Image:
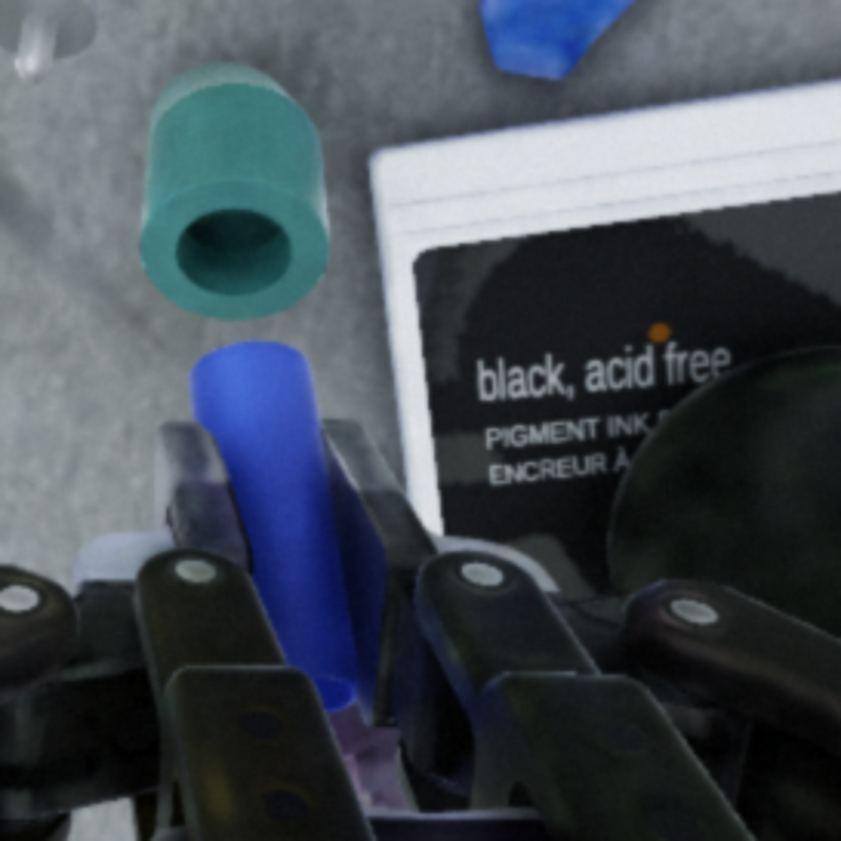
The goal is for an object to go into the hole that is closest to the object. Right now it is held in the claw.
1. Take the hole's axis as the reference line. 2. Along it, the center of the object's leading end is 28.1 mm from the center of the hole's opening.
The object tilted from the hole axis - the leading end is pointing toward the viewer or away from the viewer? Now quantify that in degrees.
toward, 11.5 degrees
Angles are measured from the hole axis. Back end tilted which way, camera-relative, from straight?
Away from the camera.
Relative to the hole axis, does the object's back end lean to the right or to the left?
right
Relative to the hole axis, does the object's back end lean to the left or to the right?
right
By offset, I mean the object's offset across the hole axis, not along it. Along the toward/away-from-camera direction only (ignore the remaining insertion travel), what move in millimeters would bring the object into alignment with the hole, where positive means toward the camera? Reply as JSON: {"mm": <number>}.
{"mm": -1.9}
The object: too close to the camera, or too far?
Too close
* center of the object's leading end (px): (249, 373)
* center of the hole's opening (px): (233, 253)
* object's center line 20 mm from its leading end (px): (268, 503)
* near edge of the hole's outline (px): (233, 208)
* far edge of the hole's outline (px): (234, 295)
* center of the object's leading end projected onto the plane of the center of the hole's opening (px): (247, 244)
